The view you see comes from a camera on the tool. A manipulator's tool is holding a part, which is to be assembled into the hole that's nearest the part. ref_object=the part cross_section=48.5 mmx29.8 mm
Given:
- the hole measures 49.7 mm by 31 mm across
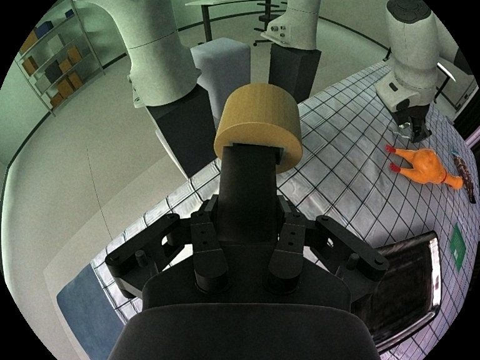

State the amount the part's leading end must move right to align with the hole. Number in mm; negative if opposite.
9

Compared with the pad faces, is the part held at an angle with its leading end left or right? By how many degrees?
0.4 deg right

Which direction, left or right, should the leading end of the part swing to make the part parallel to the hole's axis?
Right

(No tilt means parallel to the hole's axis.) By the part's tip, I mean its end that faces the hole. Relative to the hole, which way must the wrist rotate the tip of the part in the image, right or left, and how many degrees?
Right, 5.7 degrees

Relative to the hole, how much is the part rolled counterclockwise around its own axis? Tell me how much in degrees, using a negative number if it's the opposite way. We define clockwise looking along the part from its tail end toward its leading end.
0.8
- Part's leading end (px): (249, 154)
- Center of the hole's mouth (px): (257, 154)
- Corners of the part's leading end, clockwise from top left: (222, 145), (275, 145), (271, 162), (226, 162)
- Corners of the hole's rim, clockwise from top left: (232, 142), (284, 147), (279, 164), (234, 160)
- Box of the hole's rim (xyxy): [232, 142, 284, 164]
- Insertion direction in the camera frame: [0.14, -0.89, 0.44]
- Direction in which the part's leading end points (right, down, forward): [0.04, -0.90, 0.44]
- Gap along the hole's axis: 3 mm
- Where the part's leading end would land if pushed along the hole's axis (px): (249, 152)
